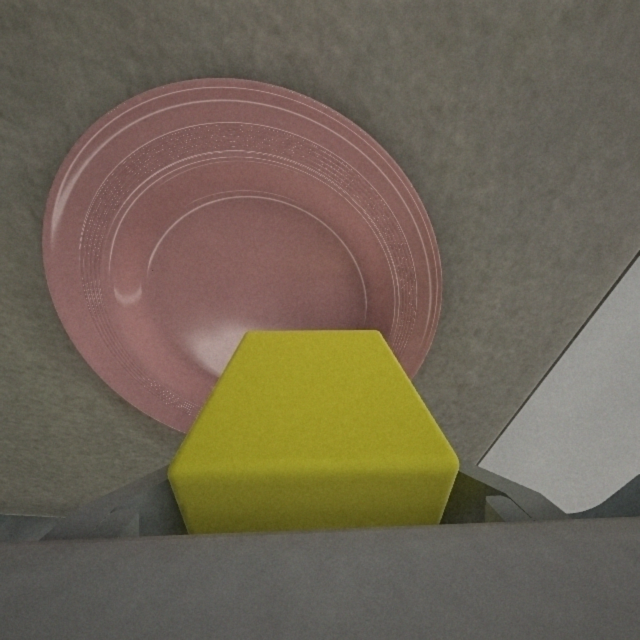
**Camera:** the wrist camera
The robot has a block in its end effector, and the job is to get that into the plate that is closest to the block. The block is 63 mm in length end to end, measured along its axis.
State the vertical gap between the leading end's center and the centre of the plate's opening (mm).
24.0
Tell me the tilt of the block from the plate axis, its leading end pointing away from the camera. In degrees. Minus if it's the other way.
3
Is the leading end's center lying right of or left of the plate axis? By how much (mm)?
34.5 mm right
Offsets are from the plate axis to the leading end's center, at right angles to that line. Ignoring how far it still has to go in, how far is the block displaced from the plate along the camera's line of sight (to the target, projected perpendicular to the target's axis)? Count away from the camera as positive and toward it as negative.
+11.8 mm
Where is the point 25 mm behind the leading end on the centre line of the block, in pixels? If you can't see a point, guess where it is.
x=314, y=425
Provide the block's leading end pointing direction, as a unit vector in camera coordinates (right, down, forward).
[-0.04, -0.39, 0.92]
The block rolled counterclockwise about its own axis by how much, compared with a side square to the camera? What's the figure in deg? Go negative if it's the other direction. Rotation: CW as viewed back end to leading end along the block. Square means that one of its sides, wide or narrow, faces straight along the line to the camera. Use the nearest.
-1
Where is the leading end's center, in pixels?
x=313, y=384
